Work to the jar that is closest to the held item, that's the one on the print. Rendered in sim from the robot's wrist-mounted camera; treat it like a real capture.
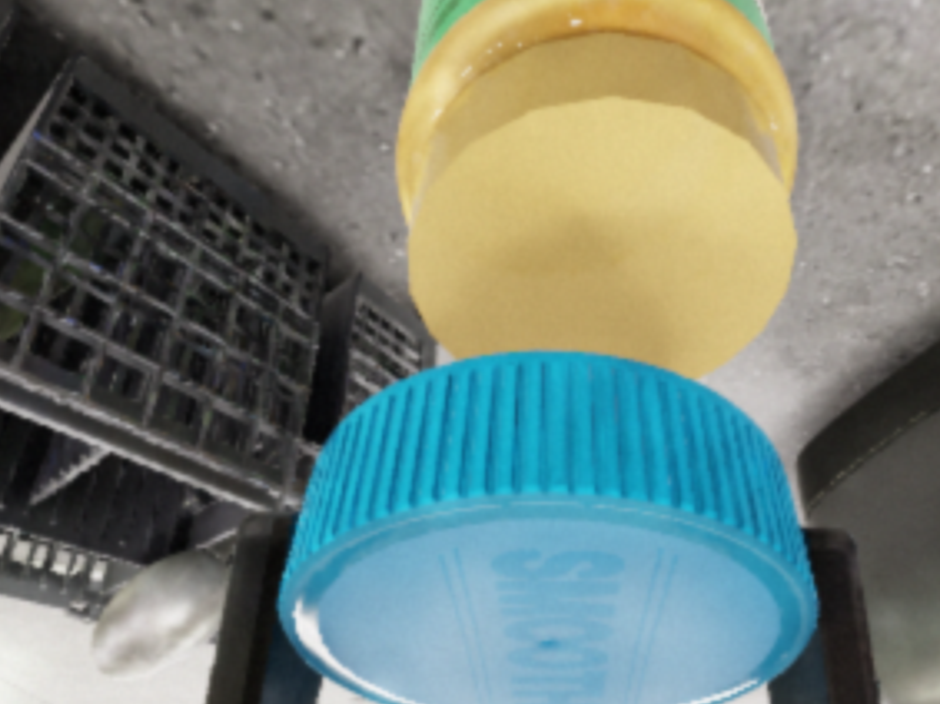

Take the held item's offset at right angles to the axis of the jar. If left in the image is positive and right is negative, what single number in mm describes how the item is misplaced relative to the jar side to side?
+9 mm

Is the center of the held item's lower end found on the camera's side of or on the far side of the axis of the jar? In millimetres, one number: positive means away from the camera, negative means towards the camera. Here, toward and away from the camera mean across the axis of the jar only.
+6

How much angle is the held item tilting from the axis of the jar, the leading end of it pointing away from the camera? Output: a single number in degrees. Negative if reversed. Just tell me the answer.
+8.8
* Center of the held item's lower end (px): (550, 530)
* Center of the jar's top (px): (599, 290)
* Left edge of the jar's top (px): (410, 297)
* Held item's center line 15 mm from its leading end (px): (549, 615)
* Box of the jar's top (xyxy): [405, 98, 794, 404]
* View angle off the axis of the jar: 44.3 degrees
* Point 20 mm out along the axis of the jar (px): (603, 381)
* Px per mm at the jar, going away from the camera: 4.3

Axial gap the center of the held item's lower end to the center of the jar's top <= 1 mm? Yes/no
No
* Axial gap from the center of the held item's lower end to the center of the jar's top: 44 mm
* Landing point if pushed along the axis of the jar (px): (549, 318)
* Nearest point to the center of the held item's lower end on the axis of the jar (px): (610, 509)
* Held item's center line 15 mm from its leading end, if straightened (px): (551, 621)
